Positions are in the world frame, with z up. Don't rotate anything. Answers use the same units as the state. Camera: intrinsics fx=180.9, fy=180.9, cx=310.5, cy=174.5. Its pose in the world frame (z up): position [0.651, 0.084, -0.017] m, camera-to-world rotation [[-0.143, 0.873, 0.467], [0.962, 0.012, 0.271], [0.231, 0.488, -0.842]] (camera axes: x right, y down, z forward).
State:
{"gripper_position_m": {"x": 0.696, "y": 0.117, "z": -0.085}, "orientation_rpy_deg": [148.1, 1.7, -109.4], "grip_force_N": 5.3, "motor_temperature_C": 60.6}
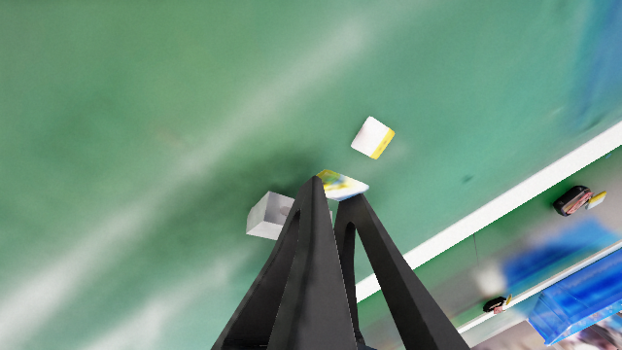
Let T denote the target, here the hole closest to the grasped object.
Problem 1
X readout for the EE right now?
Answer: 0.696
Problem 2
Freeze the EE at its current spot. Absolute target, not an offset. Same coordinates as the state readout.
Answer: {"x": 0.696, "y": 0.117, "z": -0.085}
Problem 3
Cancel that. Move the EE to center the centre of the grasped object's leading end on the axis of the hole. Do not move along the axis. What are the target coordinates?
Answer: {"x": 0.699, "y": 0.115, "z": -0.080}
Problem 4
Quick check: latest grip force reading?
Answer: 5.3 N
